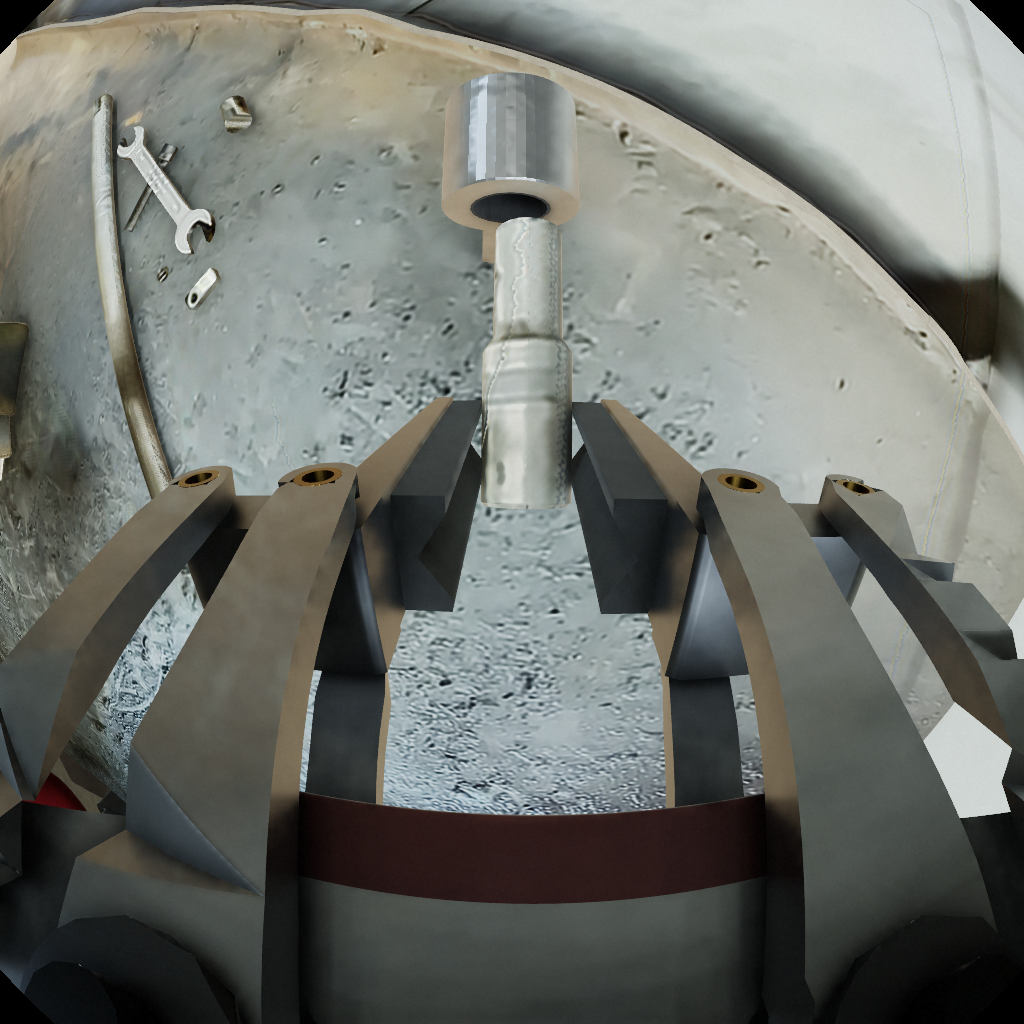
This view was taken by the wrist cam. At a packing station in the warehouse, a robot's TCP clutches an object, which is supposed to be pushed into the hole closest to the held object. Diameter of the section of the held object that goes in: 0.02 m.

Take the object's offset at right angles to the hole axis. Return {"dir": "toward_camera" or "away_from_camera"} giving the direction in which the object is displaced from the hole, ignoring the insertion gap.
{"dir": "toward_camera"}
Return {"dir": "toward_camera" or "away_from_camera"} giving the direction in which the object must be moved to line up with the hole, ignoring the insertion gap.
{"dir": "away_from_camera"}
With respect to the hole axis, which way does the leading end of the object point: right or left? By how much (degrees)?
0 degrees
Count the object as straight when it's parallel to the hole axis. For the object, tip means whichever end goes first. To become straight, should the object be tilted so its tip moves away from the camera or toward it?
It should be tilted so its tip moves toward the camera.
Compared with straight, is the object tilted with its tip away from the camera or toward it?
It's tilted with its tip away from the camera.
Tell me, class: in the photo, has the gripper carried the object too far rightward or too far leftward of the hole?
It has carried it too far rightward.
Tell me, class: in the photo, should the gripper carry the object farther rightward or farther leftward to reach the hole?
It should carry it farther leftward.
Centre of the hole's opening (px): [510, 208]
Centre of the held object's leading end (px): [528, 232]
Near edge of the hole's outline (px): [509, 193]
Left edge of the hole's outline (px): [473, 209]
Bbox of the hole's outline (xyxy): [473, 193, 547, 222]
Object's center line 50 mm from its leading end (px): [527, 407]
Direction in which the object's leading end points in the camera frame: [0.01, -1.00, -0.09]
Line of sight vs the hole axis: 66 degrees
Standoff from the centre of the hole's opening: 8.7 mm
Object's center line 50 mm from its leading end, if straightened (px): [528, 408]
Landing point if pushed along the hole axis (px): [528, 204]
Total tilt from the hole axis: 7 degrees
